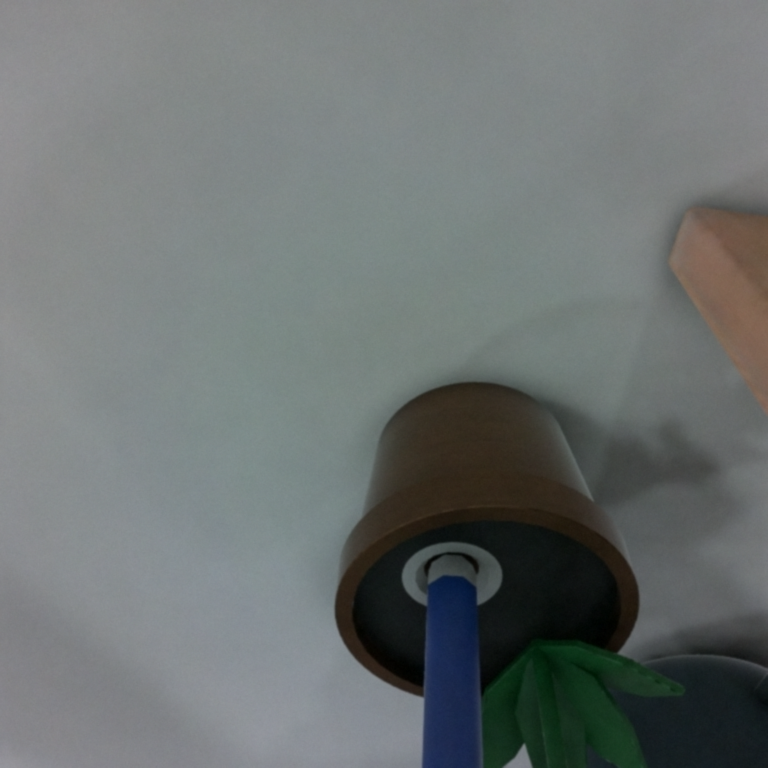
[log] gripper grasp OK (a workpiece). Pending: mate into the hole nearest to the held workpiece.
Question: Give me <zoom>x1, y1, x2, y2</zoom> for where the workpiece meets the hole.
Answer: <zoom>300, 470, 560, 730</zoom>
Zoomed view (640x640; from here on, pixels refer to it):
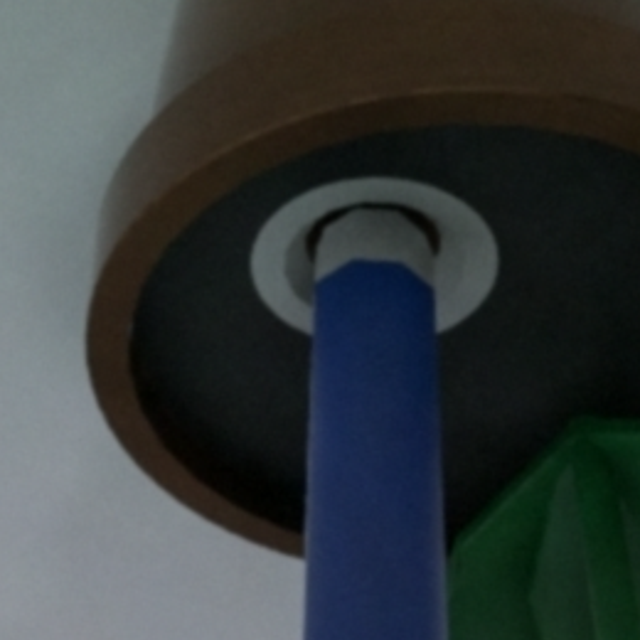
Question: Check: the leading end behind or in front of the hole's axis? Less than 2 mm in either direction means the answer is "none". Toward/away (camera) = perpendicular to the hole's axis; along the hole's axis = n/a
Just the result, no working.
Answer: in front
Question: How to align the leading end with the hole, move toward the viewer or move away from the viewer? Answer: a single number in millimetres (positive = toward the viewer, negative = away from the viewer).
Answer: -4.4
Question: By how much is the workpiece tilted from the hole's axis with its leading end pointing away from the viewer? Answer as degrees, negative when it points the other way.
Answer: 3
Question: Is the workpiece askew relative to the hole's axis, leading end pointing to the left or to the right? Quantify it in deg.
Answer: right, 2°
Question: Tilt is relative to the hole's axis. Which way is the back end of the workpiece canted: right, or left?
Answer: It's canted left.
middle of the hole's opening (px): (374, 264)
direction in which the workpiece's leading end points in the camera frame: [0.07, -0.53, 0.85]
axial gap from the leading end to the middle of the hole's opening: 1.4 mm
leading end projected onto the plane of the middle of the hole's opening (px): (372, 231)
